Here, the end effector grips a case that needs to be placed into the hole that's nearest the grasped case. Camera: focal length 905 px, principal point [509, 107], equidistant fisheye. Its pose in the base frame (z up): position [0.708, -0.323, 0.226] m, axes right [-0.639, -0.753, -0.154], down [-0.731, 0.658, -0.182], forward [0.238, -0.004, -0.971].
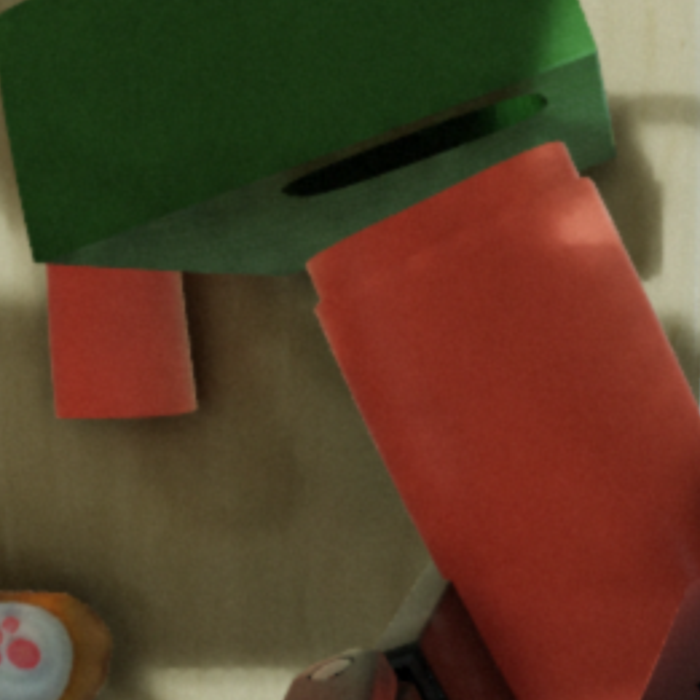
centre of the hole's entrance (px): [414, 148]
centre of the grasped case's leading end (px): [435, 207]
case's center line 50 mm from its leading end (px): [587, 528]
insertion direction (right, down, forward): [-0.33, -0.92, 0.22]
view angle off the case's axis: 80°
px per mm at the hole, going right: 6.4
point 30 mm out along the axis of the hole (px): [476, 333]
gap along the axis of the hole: 11.3 mm
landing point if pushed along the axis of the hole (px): [410, 132]
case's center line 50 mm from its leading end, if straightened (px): [552, 540]
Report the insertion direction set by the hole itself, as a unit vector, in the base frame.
[0.93, -0.36, 0.00]
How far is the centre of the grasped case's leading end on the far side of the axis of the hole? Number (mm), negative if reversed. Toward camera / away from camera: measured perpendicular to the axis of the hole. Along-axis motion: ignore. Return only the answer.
-10.7
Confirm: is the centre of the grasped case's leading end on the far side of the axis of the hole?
no
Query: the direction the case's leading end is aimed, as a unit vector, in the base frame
[0.97, -0.26, -0.01]
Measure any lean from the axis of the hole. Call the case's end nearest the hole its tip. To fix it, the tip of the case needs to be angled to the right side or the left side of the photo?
It needs to be angled to the right side.
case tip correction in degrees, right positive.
6
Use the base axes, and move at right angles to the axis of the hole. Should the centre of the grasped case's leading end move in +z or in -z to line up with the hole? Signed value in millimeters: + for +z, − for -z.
-10.5
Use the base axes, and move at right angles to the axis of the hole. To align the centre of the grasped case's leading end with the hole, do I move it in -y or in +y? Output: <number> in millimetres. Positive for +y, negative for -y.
2.2
